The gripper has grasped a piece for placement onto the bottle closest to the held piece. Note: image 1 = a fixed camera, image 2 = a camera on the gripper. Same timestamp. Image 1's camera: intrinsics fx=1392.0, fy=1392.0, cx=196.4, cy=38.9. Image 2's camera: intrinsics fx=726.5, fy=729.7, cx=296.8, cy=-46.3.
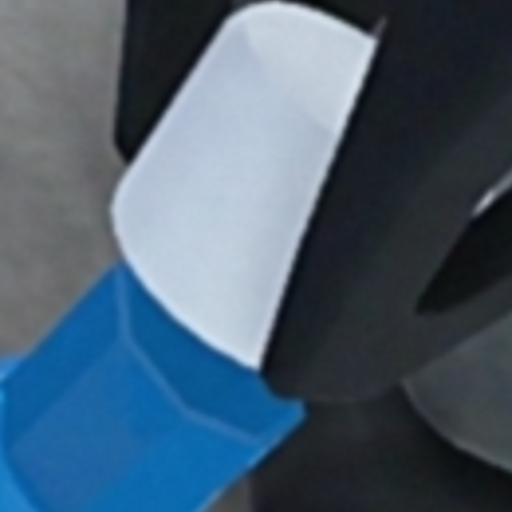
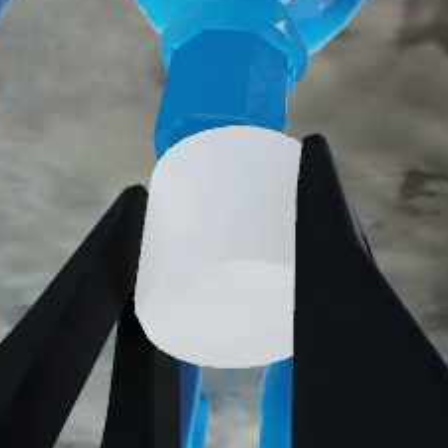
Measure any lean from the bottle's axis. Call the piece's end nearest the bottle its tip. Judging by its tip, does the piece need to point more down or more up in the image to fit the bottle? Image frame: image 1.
up

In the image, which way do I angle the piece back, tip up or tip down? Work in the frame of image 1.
Tip up

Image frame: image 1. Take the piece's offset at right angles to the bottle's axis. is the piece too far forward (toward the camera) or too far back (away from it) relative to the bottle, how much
too far back, 3.1 mm

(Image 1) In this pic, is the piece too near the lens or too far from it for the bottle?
Too far
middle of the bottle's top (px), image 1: (210, 341)
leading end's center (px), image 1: (242, 269)
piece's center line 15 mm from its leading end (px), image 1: (320, 160)
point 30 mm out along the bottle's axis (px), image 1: (404, 152)
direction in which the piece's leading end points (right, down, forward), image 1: [-0.50, 0.78, 0.38]
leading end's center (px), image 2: (238, 187)
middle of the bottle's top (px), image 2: (219, 154)
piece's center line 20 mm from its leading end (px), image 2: (236, 292)
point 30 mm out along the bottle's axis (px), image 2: (195, 320)
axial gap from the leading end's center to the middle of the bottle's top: 6.9 mm
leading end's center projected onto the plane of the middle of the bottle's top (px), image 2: (242, 154)
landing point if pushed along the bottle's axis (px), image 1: (202, 309)
